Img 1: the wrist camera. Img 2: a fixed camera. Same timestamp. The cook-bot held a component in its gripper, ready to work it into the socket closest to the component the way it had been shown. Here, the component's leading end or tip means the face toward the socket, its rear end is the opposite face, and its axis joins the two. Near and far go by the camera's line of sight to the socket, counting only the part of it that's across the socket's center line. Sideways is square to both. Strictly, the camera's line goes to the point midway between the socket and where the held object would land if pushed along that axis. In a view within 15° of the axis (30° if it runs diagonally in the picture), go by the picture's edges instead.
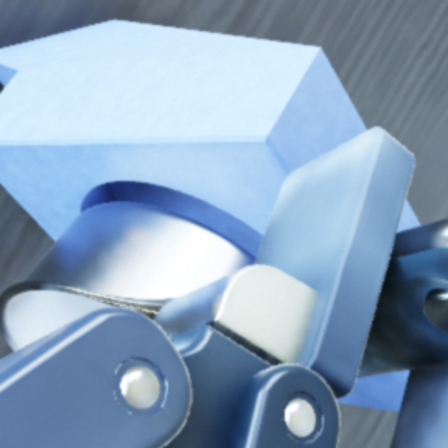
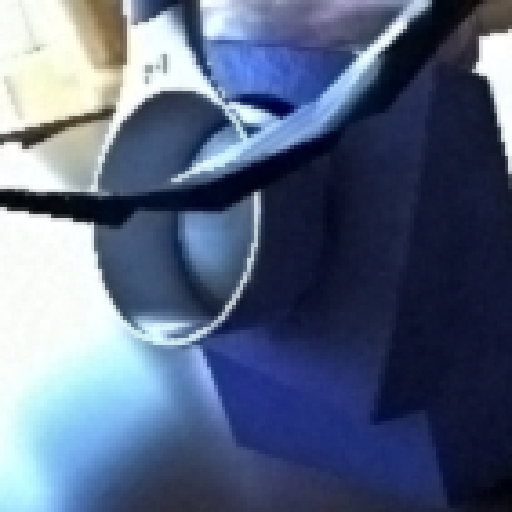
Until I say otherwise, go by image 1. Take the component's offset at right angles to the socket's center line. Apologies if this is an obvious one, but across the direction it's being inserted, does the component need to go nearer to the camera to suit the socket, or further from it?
nearer
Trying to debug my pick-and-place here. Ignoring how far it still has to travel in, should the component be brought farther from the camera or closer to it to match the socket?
Closer
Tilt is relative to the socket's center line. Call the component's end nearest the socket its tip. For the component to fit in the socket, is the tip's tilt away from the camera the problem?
Yes
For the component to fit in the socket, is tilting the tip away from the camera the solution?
No
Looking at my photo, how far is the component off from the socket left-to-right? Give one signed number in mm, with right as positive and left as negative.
-1 mm
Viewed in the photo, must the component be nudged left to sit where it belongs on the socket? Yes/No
No
